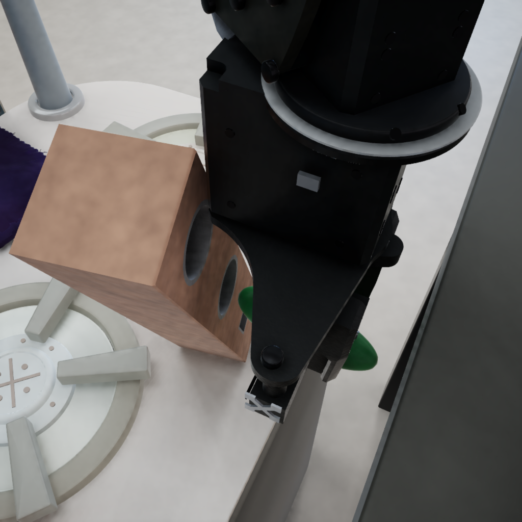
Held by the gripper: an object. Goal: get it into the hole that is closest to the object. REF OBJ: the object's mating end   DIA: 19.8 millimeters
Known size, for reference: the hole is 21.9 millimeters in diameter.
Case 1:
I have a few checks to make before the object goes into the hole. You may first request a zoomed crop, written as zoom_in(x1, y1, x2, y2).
zoom_in(160, 180, 440, 460)
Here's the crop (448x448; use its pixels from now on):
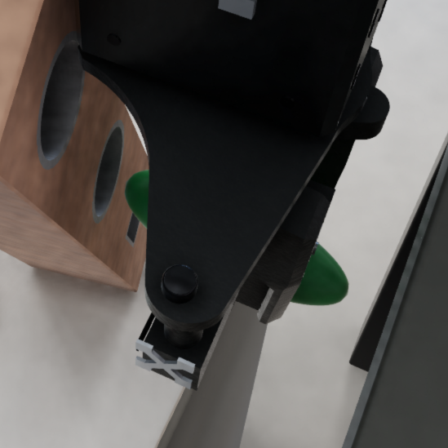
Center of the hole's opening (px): (109, 171)
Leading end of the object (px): (126, 181)
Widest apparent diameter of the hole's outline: 92 px
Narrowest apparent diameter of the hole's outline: 19 px
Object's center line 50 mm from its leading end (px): (316, 278)
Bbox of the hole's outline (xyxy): [94, 126, 122, 216]
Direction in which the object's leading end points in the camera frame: [-0.89, -0.45, 0.10]
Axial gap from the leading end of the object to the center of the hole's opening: 4.5 mm
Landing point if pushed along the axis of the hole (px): (108, 177)
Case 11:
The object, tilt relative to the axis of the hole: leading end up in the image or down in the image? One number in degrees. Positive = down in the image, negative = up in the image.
-14
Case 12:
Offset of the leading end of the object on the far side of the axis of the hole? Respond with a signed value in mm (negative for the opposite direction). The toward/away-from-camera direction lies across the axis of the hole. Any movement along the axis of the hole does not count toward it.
0.7
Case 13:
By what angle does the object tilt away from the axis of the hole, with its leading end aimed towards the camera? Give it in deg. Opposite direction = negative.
4
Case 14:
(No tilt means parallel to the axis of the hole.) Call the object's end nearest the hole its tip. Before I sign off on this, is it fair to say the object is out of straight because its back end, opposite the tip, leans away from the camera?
Yes
